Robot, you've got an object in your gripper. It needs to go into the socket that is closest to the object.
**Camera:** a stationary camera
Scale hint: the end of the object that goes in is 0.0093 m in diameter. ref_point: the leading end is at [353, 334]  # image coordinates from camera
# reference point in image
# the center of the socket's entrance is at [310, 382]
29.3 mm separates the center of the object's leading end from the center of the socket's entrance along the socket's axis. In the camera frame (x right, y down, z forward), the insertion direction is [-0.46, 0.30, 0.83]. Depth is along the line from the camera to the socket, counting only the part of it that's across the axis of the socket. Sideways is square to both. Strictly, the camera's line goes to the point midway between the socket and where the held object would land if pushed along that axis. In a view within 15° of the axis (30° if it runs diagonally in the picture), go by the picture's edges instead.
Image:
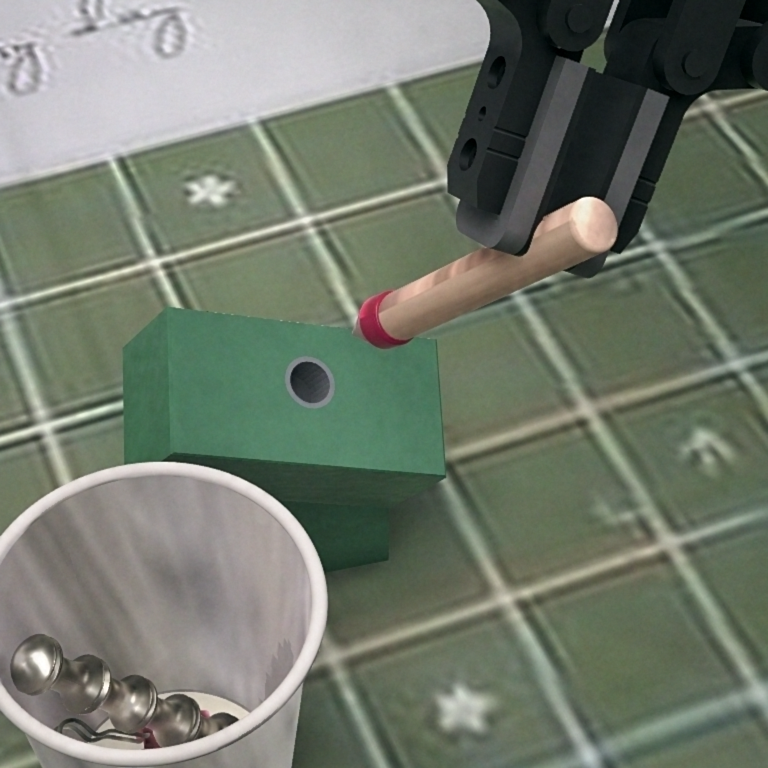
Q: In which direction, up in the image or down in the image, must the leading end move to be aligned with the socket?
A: down
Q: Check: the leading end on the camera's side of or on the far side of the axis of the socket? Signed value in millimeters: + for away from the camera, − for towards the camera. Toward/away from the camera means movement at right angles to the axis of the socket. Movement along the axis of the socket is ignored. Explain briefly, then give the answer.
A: Leading end at [353, 334], socket at [310, 382]
Gap along the axis ≈ 29.3 mm
Pushed straight in, it lands at [298, 374]
Its miss has a component of 4.9 px towards the camera
Scale that way ≈ 3.61 px/mm
Offset = 4.9 / 3.61 = 1.4 mm
Answer: -1.4
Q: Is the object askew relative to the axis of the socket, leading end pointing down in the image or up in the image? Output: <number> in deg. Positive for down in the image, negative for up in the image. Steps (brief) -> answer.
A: Leading end at [353, 334]
50 mm back along its center line: [473, 280]
If it were straight, that would be at [465, 252]
The difference has a component of 27.4 px down in the image
At about 4.99 px/mm, that's 27.4 / 4.99 = 5.5 mm
Its rear end leans asin(5.5 / 50) = 6° that way, so its leading end points up in the image
Answer: -6
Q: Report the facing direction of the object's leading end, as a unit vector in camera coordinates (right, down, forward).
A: [-0.49, 0.19, 0.85]
